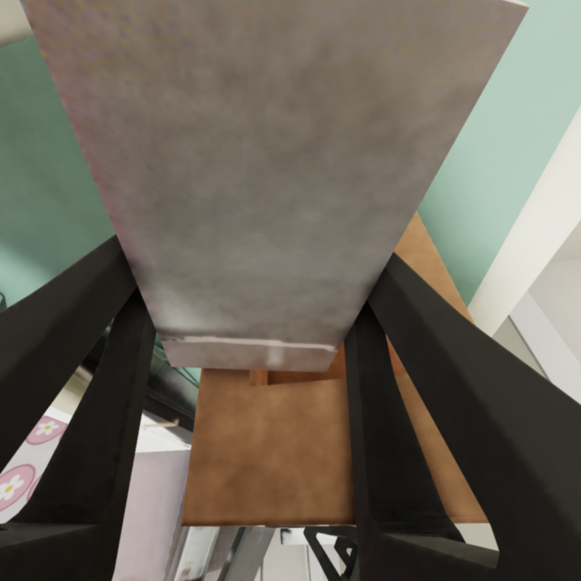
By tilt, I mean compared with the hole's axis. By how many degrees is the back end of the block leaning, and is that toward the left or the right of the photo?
14°, toward the right.

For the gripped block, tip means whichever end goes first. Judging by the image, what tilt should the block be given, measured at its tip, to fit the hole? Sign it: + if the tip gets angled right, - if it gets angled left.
14°

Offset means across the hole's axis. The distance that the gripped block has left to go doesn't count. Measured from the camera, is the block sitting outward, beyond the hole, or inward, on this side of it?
Outward

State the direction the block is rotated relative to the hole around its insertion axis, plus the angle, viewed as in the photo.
clockwise, 2°

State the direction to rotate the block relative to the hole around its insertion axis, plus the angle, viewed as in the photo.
counterclockwise, 2°

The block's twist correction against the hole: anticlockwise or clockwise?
The twist correction is anticlockwise.

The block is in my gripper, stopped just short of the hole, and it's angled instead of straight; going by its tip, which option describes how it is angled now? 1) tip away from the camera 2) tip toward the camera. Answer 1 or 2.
1

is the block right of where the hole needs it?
no
